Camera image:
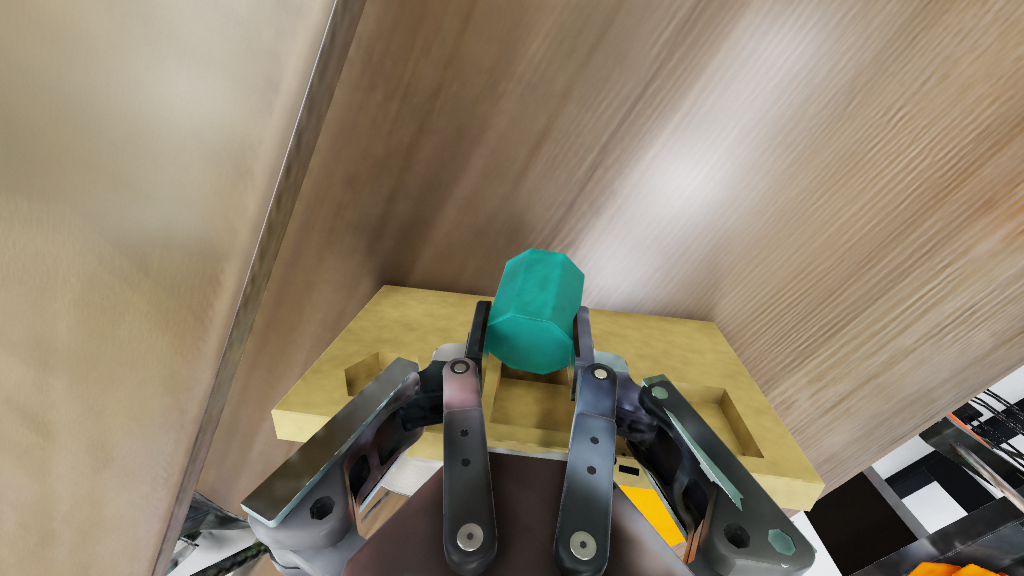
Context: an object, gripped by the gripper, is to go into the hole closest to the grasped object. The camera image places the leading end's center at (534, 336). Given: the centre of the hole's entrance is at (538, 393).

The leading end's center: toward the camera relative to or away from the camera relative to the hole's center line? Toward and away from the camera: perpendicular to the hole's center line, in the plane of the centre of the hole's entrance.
away
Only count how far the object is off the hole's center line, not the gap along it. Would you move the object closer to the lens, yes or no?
Yes
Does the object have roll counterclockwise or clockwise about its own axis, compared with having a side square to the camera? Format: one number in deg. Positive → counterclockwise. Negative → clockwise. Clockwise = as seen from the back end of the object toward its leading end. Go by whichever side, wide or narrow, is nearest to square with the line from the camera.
-4
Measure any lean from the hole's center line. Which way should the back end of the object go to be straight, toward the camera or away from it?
Away from the camera, by 20°.
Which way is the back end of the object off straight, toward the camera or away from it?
Toward the camera, by 20°.
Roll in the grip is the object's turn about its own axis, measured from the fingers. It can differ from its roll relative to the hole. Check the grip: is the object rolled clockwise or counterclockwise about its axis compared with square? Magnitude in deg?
clockwise, 8°
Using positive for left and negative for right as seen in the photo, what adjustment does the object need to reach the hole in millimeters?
-5.4 mm
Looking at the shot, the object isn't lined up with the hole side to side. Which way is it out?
Left
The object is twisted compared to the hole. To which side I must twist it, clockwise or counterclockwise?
Counterclockwise
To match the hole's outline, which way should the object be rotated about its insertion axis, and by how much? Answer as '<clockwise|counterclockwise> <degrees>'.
counterclockwise 5
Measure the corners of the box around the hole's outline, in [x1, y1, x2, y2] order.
[489, 360, 583, 434]
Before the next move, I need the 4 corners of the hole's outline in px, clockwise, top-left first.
(501, 360), (578, 370), (583, 434), (489, 422)
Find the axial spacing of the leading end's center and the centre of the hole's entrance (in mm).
20.4 mm
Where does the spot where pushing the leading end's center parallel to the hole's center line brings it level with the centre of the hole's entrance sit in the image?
(530, 370)
